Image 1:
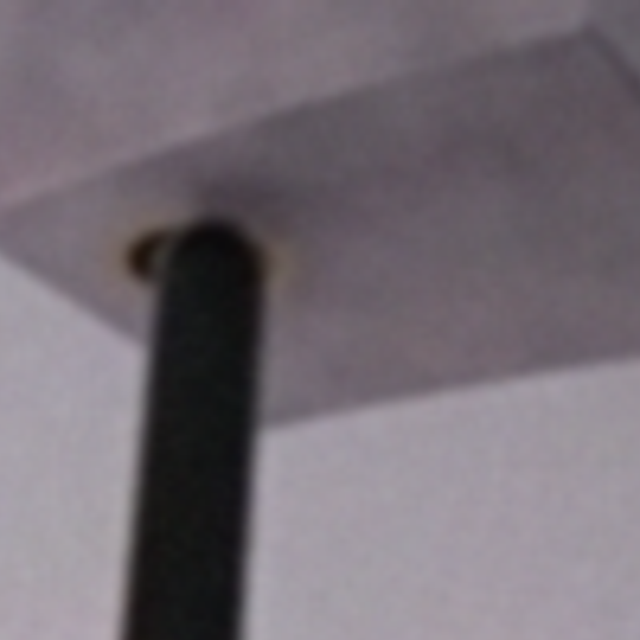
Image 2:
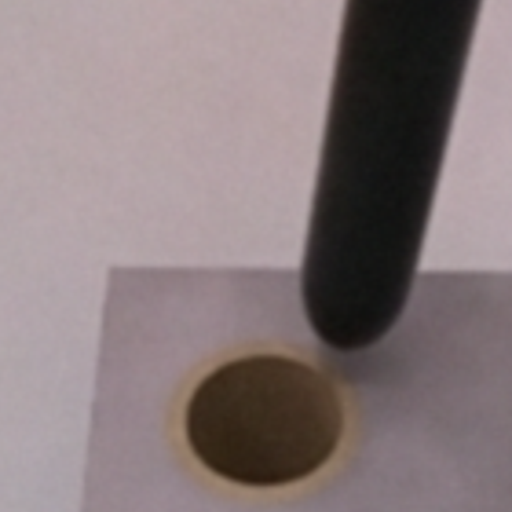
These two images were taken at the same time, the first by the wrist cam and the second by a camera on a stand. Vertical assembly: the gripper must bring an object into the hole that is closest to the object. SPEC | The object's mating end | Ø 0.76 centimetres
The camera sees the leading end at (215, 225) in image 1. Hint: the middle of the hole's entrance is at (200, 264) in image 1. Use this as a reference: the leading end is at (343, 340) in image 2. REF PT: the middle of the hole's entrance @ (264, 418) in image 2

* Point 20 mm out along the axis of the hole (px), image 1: (181, 488)
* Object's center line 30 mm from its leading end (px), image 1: (189, 548)
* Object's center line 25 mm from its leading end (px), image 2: (406, 33)
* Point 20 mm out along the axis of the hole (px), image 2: (262, 218)
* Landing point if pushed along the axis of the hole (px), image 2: (343, 353)
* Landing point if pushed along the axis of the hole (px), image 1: (216, 208)

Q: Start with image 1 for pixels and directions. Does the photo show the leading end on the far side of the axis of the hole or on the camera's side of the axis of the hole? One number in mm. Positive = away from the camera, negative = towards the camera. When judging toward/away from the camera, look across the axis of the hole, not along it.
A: -7.5

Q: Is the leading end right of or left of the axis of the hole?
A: Right

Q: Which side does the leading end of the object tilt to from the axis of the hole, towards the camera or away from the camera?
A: Away

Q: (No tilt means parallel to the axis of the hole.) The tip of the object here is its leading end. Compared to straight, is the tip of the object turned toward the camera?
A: No
